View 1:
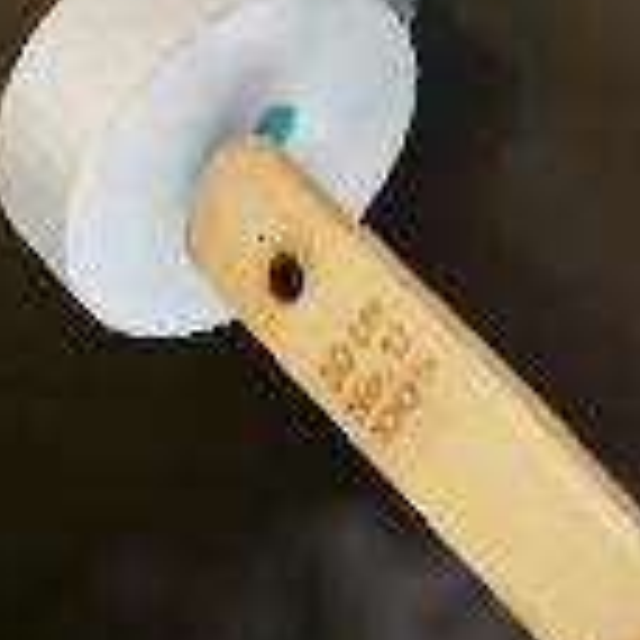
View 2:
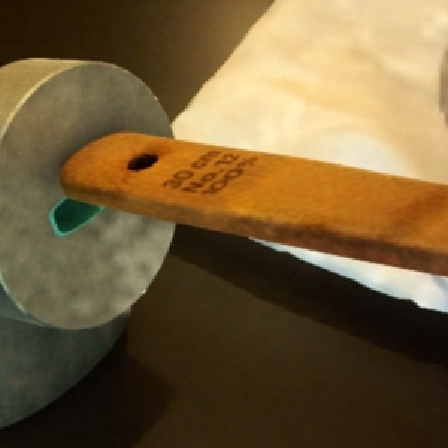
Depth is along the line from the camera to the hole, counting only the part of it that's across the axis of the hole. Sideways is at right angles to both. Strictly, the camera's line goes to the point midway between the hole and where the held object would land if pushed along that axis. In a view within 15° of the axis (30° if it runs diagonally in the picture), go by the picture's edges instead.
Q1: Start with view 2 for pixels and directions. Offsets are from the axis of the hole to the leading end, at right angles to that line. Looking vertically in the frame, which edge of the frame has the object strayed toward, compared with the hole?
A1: The top edge

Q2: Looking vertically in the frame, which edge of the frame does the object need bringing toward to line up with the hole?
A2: The bottom edge

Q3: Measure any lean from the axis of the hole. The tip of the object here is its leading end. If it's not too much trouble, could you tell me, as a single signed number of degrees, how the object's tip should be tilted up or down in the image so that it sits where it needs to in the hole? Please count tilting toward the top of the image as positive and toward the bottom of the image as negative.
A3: -2°

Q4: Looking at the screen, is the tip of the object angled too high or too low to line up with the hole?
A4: Too high

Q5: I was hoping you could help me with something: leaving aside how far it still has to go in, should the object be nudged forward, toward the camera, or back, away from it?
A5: back

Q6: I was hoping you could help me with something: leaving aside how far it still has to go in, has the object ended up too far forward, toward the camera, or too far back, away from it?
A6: forward
